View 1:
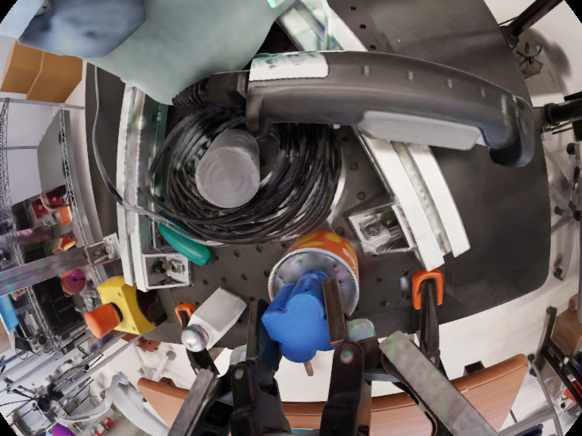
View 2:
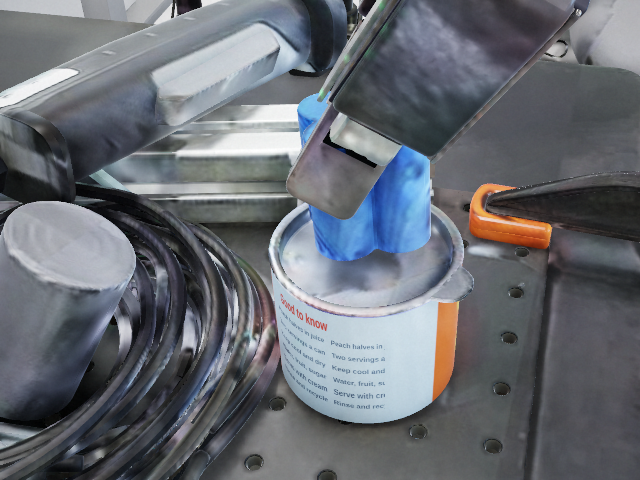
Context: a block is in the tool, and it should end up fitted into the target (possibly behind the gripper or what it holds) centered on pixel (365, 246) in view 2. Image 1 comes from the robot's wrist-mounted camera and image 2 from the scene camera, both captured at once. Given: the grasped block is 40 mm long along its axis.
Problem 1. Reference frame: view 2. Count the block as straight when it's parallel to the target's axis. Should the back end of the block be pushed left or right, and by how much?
Right, 4°

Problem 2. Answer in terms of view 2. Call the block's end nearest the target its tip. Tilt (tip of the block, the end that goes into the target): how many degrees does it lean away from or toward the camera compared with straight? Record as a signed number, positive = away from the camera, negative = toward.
-3°

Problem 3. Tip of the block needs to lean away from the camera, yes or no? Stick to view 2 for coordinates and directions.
Yes

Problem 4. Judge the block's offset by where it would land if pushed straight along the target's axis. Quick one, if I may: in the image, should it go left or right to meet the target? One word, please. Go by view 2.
left

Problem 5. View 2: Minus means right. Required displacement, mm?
1.1 mm
